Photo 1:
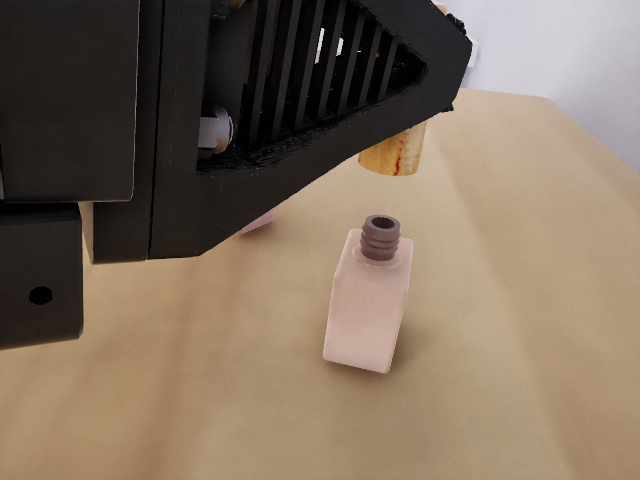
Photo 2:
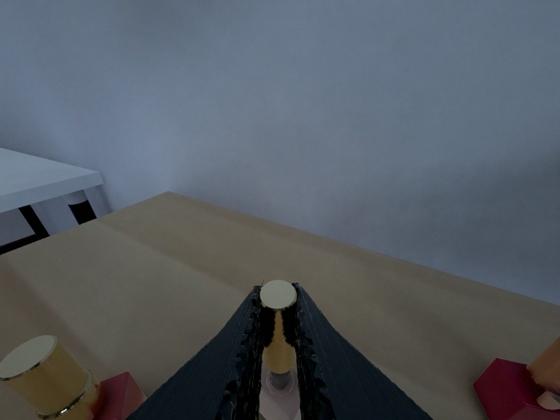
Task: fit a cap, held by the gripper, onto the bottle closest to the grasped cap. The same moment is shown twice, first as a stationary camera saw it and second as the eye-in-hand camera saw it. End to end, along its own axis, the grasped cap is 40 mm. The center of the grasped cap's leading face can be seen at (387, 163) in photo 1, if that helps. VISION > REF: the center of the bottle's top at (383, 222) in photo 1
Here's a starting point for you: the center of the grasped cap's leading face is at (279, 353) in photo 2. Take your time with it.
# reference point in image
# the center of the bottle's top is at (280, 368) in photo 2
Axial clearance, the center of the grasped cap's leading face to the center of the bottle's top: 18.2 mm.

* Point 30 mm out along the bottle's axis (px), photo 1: (402, 119)
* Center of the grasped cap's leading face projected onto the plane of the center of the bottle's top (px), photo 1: (377, 223)
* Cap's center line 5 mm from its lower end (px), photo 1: (391, 145)
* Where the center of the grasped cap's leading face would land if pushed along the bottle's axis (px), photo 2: (280, 373)
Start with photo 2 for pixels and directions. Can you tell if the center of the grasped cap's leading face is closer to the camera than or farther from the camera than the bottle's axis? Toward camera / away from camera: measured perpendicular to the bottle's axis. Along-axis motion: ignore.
Closer
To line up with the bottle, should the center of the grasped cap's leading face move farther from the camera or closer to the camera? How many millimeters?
Farther, 2.0 mm
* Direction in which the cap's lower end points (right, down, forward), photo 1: [-0.10, 0.86, 0.49]
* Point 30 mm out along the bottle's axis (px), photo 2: (279, 333)
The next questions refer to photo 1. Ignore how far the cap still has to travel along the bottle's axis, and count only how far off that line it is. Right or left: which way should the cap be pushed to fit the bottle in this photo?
It should be pushed to the right.
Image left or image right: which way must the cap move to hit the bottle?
Image right
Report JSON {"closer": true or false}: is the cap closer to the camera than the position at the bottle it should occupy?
{"closer": true}
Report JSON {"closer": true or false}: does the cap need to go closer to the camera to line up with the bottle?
{"closer": false}
